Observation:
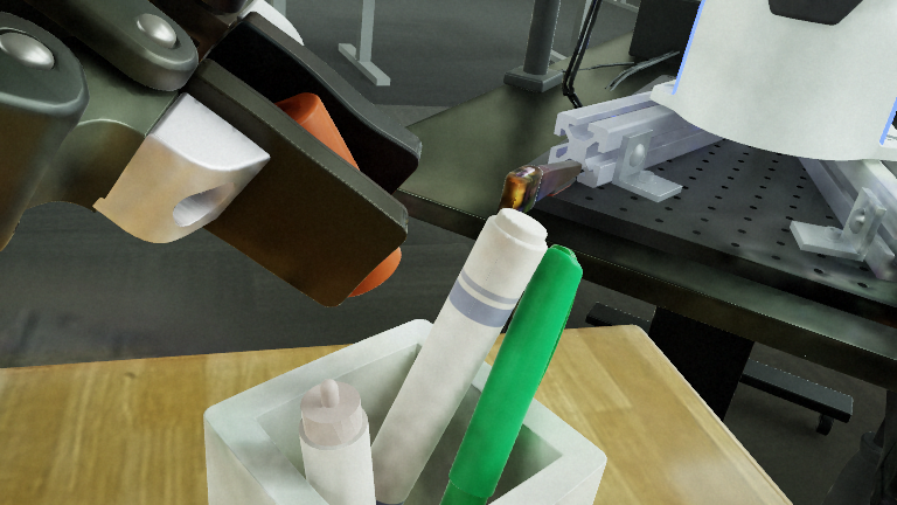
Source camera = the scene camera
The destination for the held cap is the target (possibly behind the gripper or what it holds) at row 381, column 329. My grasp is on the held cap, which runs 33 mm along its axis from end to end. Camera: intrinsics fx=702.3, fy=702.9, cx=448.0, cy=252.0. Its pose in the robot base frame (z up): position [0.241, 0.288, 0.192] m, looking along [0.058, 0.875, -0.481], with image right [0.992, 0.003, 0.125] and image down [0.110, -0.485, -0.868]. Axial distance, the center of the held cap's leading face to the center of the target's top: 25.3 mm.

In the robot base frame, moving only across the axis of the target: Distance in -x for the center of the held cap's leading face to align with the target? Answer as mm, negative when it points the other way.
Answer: +4.6
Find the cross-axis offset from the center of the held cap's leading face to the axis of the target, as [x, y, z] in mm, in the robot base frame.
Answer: [-4.6, -2.5, 0.0]
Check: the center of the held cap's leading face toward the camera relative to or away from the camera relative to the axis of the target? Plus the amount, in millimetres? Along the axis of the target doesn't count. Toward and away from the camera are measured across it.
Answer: Away, 2.1 mm
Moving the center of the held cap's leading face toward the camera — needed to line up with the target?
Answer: Yes
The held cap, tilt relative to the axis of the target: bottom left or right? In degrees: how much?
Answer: Right, 28.0 degrees
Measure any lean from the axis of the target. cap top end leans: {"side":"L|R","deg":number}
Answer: {"side":"L","deg":28.0}
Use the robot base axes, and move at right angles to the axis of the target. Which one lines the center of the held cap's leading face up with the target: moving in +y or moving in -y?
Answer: -y
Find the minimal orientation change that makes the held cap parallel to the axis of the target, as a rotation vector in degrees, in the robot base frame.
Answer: [-7, 27, 0]
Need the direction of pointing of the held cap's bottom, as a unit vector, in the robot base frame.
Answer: [0.46, 0.12, -0.88]
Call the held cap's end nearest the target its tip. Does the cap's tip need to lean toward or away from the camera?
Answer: It needs to lean toward the camera.
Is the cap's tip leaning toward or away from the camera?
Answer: It's leaning away from the camera.
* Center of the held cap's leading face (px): (362, 268)
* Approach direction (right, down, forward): [-0.12, 0.87, 0.48]
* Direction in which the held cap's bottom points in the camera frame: [0.35, 0.75, 0.56]
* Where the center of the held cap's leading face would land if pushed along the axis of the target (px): (353, 375)
